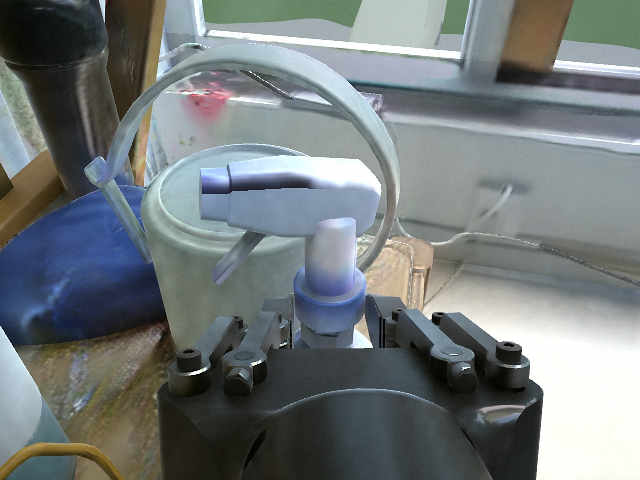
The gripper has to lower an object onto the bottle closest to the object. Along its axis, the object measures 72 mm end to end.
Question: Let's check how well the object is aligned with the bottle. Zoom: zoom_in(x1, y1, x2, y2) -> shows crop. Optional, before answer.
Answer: zoom_in(170, 110, 480, 420)
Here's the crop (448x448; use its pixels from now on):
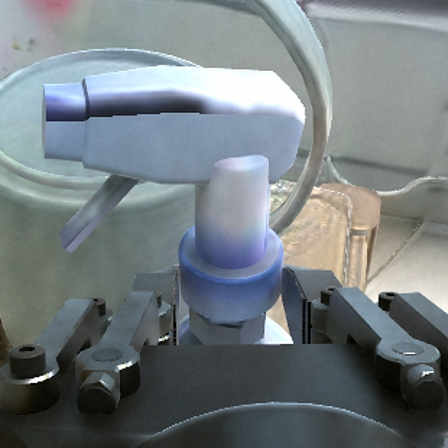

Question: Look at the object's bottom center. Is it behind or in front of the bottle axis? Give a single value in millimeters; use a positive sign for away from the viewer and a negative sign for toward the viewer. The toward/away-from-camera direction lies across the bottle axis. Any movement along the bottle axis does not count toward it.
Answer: -3.5

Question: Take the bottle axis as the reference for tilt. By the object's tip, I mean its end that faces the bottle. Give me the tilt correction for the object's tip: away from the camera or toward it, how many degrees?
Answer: Away from the camera, 5°

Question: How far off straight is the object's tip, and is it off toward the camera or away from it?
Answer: 5°, toward the camera

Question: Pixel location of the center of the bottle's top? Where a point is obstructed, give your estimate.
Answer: (229, 297)

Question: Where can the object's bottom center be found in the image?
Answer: (230, 284)

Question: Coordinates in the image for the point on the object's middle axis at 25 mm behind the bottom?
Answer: (231, 222)

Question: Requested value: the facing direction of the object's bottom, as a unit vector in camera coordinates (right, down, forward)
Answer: [-0.01, 0.82, 0.57]

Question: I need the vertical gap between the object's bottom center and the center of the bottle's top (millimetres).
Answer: 10.0

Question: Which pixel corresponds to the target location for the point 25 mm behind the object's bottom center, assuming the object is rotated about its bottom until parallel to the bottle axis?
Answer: (232, 227)
